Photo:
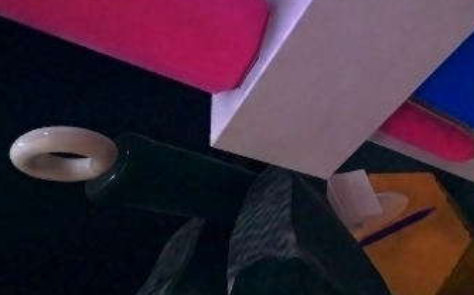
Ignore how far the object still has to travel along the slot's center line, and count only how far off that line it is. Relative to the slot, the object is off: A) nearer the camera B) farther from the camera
A
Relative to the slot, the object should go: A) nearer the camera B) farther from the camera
B
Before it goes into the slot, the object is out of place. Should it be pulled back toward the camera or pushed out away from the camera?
Pushed out
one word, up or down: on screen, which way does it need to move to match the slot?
up
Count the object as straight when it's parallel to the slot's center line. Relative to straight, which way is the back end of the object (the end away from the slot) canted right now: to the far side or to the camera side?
Camera side
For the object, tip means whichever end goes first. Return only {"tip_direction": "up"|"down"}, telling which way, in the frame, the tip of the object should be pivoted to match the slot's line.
{"tip_direction": "down"}
